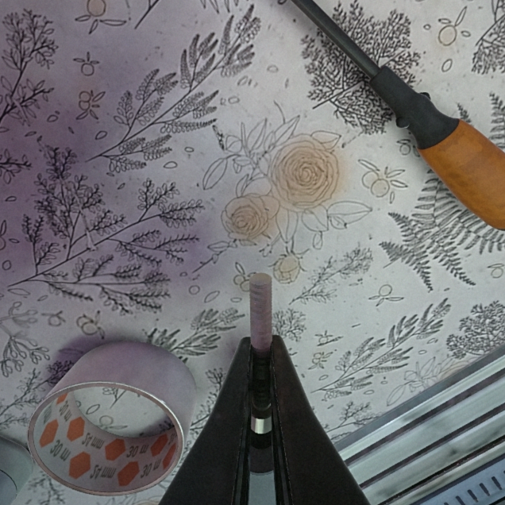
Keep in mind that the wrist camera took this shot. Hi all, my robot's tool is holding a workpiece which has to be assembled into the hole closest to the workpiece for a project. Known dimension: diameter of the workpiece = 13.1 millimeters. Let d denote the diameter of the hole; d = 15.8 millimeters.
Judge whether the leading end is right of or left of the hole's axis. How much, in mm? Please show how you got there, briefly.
Leading end at [262, 415], hole at [261, 426]
Gap along the axis ≈ 14.5 mm
Pushed straight in, it lands at [263, 441]
Its miss has a component of 0.8 px right
Scale that way ≈ 2.27 px/mm
Offset = 0.8 / 2.27 = 0.4 mm
=> Right, 0.4 mm
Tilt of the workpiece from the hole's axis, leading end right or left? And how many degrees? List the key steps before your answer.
Leading end at [262, 415]
50 mm back along its center line: [261, 308]
If it were straight, that would be at [257, 309]
The difference has a component of 3.7 px right
At about 2.71 px/mm, that's 3.7 / 2.71 = 1.4 mm
Its back end leans asin(1.4 / 50) = 2° that way, so its leading end points left
=> Left, 2°
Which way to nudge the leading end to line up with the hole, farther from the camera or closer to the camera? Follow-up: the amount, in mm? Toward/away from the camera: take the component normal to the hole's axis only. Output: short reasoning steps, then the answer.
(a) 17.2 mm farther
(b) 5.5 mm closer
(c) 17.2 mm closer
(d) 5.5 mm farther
Leading end at [262, 415], hole at [261, 426]
Gap along the axis ≈ 14.5 mm
Pushed straight in, it lands at [263, 441]
Its miss has a component of 15.4 px closer to the camera
Scale that way ≈ 2.81 px/mm
Offset = 15.4 / 2.81 = 5.5 mm
=> d
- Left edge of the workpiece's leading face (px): [246, 416]
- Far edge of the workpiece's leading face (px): [261, 398]
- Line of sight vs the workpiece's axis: 34°
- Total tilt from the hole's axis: 2°
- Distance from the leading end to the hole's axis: 5.5 mm
